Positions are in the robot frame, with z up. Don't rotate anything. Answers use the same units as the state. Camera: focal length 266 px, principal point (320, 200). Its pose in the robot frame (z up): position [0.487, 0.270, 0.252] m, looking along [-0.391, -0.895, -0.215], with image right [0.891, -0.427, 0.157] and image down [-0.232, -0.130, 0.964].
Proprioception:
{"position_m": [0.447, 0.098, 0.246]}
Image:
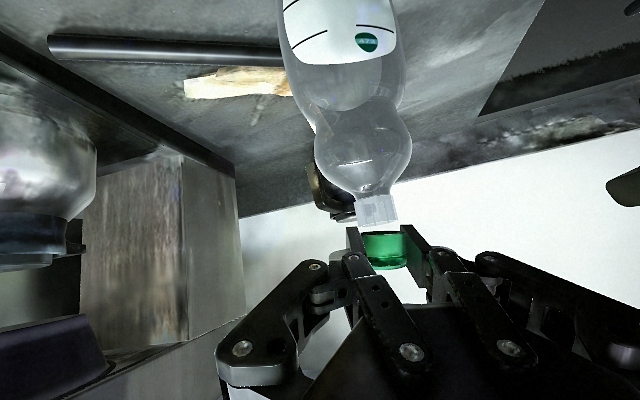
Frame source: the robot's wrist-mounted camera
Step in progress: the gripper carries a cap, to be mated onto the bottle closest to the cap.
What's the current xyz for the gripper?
[0.447, 0.098, 0.246]
